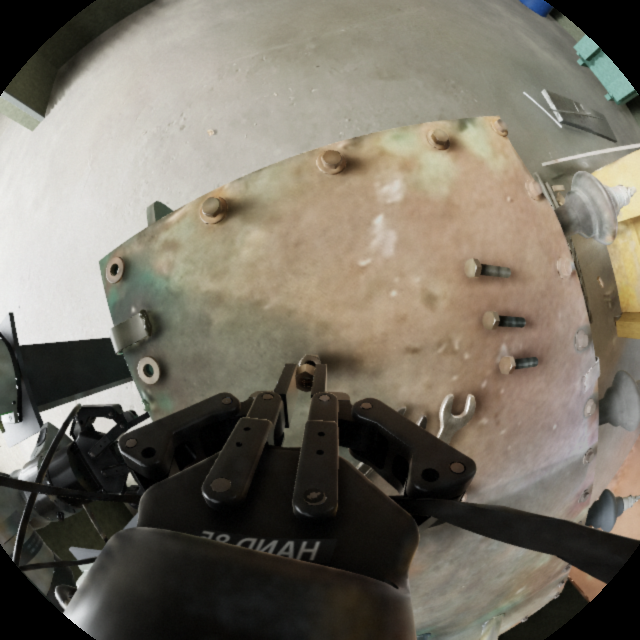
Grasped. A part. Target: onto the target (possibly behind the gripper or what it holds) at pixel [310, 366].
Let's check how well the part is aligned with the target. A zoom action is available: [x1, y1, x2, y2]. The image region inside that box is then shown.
[250, 310, 350, 410]
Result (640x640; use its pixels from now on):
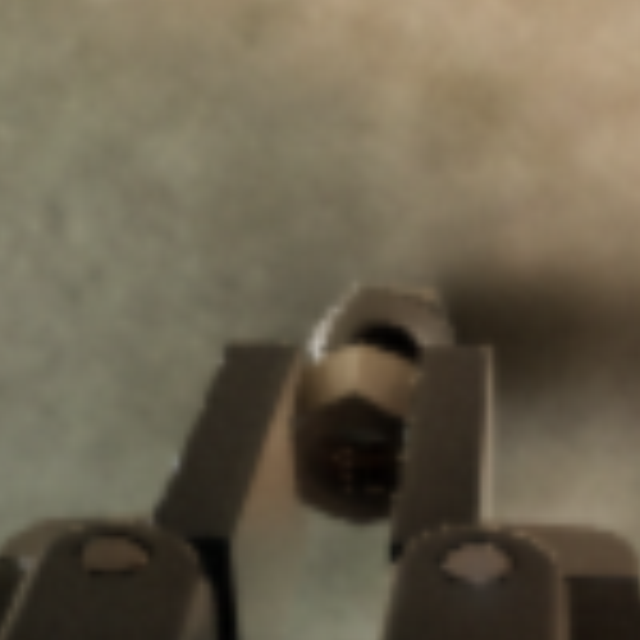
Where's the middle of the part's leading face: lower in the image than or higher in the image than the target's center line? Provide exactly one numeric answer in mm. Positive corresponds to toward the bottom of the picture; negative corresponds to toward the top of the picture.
+1.7
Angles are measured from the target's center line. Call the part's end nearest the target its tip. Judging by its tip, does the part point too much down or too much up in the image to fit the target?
up
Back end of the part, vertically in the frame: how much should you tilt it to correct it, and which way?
27°, up
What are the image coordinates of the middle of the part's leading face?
[365, 407]
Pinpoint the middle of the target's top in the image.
[386, 358]
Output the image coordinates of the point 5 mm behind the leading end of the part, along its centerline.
[360, 440]
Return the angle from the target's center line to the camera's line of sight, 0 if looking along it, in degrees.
10°
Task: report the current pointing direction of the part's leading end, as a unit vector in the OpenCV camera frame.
[0.06, -0.45, 0.89]
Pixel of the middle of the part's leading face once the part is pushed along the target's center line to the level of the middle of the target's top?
[368, 374]
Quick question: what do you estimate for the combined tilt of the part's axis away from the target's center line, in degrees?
27°
